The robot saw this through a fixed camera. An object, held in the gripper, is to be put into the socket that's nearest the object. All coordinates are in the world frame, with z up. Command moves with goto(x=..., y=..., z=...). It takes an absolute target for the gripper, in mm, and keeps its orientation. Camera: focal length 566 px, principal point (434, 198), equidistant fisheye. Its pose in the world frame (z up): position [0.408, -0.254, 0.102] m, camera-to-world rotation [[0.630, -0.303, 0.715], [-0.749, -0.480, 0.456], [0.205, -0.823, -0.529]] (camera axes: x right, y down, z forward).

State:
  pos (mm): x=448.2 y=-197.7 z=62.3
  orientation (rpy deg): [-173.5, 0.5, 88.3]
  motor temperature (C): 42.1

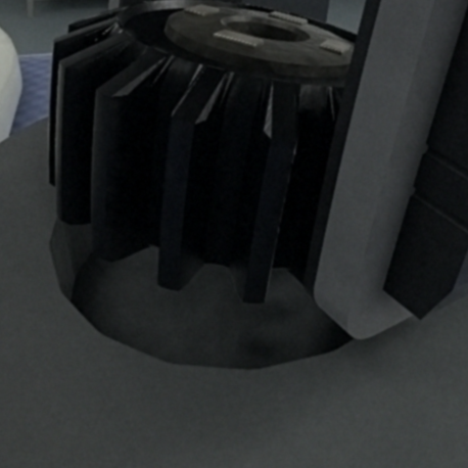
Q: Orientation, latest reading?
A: [-173.5, 0.5, 88.3]
